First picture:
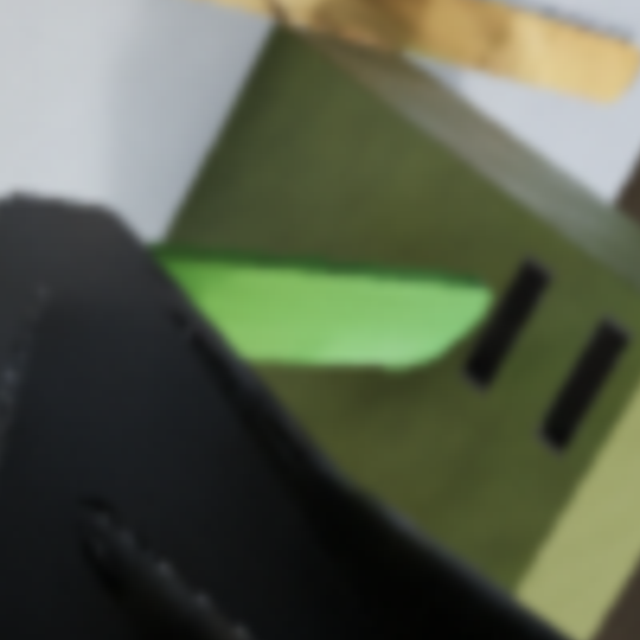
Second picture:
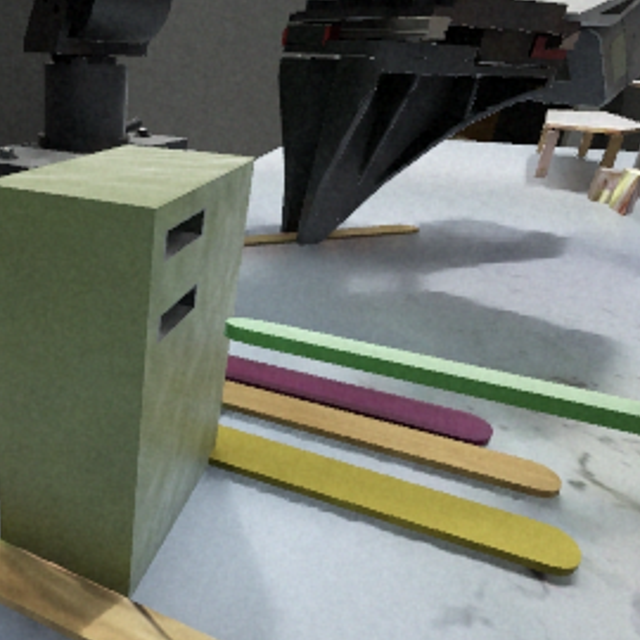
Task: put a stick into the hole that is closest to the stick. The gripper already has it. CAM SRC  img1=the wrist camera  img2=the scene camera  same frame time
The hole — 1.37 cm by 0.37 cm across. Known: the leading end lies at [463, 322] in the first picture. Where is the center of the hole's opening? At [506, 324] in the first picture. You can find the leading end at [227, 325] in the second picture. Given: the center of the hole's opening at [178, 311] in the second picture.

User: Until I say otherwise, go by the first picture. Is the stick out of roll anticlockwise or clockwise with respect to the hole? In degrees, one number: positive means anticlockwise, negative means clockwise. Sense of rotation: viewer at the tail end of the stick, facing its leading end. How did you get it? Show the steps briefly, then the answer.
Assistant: Across its leading end, its midline runs from [458, 315] to [468, 329]
Matched to the hole, that would run from [457, 317] to [469, 327]
So it's rolled about 16° clockwise
So: -16

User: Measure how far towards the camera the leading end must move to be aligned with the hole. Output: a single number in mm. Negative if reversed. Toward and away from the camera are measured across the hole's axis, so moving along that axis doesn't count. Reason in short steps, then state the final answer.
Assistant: The first picture: leading end at [463, 322], hole at [506, 324]
The second picture: leading end at [227, 325], hole at [178, 311]
Let g be the gap along the axis, d the offset away from the first picture's camera, and s the offset downward in the first picture
s ≈ 0.0 mm
In the first picture it looks 4.3 mm out along the axis: 0.54 g + 0.84 d = 4.3
In the second picture it looks 6.7 mm out along the axis: 0.95 g + 0.24 d + 0.17 s = 6.7
Solving: g = 6.9 mm, d = 0.7 mm
So: 0.7
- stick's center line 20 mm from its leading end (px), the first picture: [346, 313]
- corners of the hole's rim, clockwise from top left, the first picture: [525, 259], [550, 278], [486, 389], [462, 369]
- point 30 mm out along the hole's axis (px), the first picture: [326, 316]
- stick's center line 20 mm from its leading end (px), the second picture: [390, 361]
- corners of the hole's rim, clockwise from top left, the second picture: [160, 316], [196, 284], [194, 307], [158, 342]
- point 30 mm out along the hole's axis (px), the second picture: [422, 365]
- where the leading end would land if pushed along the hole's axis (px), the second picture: [179, 314]
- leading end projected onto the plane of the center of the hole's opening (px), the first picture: [500, 324]
